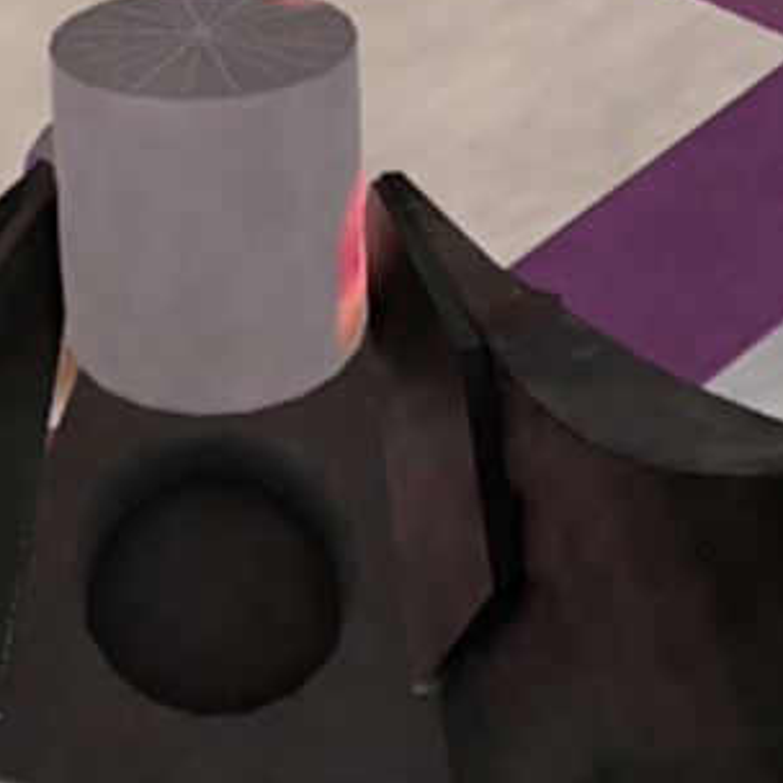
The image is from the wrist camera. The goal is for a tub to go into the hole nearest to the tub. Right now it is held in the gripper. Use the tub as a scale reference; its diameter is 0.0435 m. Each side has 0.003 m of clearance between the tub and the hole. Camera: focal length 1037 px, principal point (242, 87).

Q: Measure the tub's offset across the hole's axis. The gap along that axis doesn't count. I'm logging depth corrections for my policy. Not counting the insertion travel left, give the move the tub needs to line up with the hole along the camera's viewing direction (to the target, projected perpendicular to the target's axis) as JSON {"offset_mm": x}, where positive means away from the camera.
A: {"offset_mm": -15.9}
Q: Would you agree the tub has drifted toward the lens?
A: No
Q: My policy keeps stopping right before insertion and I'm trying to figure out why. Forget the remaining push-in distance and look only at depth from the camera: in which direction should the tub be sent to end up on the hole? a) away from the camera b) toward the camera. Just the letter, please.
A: b
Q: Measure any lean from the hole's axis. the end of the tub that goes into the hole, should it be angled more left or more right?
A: left
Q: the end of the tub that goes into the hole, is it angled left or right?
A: right
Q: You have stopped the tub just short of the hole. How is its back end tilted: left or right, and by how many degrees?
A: Left, 5°
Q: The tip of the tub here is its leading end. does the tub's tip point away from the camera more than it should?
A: no
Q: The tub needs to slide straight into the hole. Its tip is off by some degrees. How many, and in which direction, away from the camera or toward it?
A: 23 degrees, toward the camera.
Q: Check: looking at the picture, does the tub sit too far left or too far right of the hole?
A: Too far left
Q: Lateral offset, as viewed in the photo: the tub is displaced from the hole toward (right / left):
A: Left
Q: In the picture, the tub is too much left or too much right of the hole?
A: Too much left
